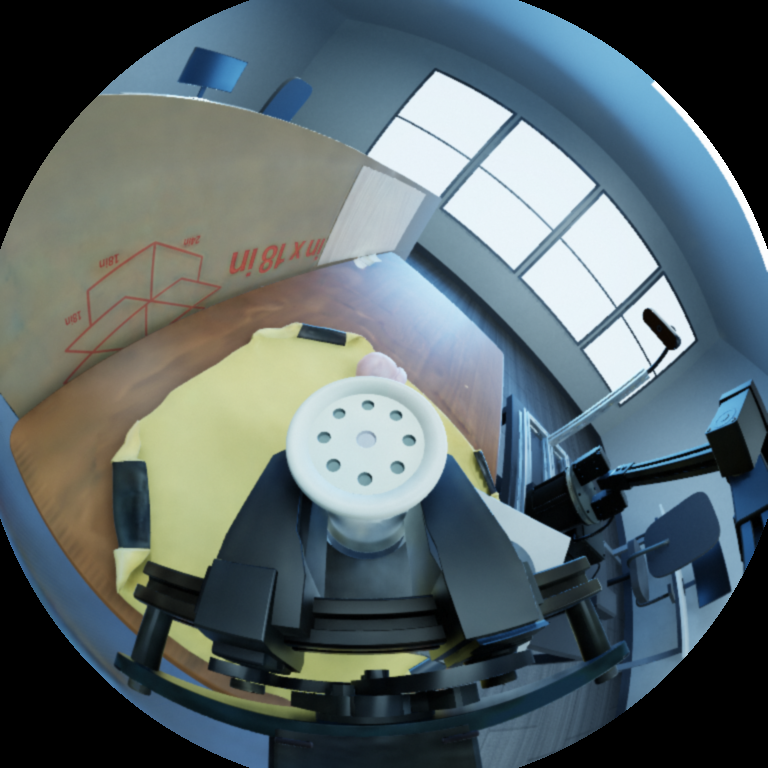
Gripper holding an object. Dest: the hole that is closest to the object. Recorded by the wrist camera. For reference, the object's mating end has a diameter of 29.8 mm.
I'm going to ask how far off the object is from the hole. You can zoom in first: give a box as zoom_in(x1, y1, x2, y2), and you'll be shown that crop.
zoom_in(250, 370, 470, 590)
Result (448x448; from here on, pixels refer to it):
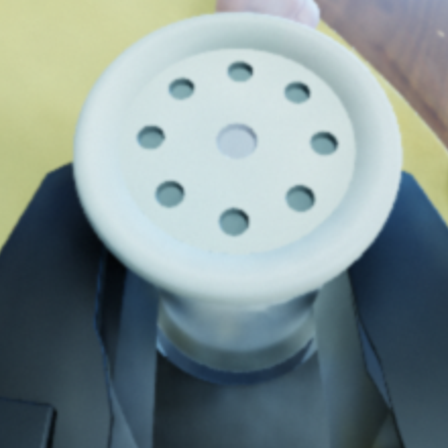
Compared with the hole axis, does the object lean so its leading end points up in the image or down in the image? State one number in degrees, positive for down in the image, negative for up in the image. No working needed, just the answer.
2
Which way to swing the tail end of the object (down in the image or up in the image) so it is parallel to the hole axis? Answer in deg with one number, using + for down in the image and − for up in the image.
2
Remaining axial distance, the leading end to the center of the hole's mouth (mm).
Hard to tell from nearly end-on: roughly 0 to 4 mm. A side view would help.
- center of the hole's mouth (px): x=237, y=287
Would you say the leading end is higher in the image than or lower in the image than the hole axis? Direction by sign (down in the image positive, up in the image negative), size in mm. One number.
0
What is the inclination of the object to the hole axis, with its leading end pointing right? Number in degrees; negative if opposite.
1
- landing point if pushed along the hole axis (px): x=238, y=285
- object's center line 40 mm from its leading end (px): x=237, y=180
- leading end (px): x=238, y=284
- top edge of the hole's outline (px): x=239, y=196
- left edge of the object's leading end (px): x=148, y=279
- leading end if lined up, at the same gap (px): x=237, y=285
